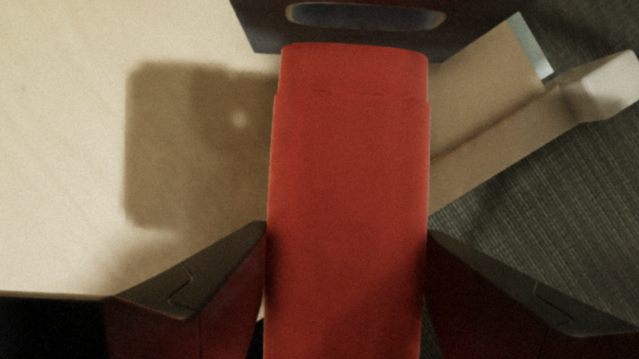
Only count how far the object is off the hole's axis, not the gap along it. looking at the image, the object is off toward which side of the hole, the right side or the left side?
the left side

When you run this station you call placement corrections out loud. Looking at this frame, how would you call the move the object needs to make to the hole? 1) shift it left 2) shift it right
2

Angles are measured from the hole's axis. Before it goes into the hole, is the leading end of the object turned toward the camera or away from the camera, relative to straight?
away

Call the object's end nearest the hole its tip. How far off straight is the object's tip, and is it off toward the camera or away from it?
13°, away from the camera

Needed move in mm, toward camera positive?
-6.1 mm
